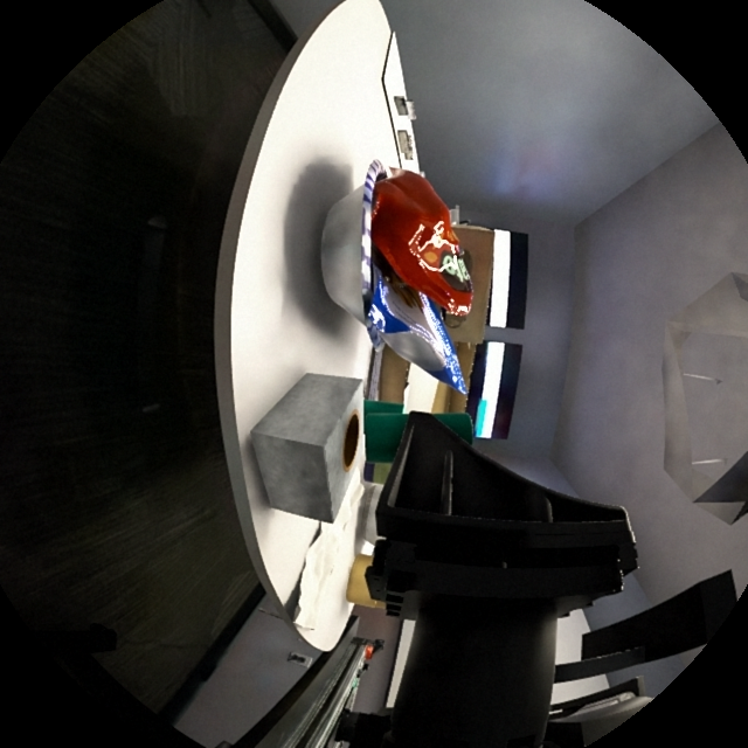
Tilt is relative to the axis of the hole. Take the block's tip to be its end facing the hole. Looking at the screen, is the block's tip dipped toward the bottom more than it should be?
Yes
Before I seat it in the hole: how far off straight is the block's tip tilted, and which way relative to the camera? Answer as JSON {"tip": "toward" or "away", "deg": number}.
{"tip": "toward", "deg": 5}
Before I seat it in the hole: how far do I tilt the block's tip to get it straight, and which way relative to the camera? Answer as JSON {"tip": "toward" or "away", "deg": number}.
{"tip": "away", "deg": 5}
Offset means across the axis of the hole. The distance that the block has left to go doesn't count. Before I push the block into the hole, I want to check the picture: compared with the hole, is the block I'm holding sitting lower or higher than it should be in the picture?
higher
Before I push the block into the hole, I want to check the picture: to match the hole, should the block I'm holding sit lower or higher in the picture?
lower
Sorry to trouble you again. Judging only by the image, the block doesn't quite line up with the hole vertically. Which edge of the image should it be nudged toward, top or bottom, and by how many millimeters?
Bottom, 2.7 mm
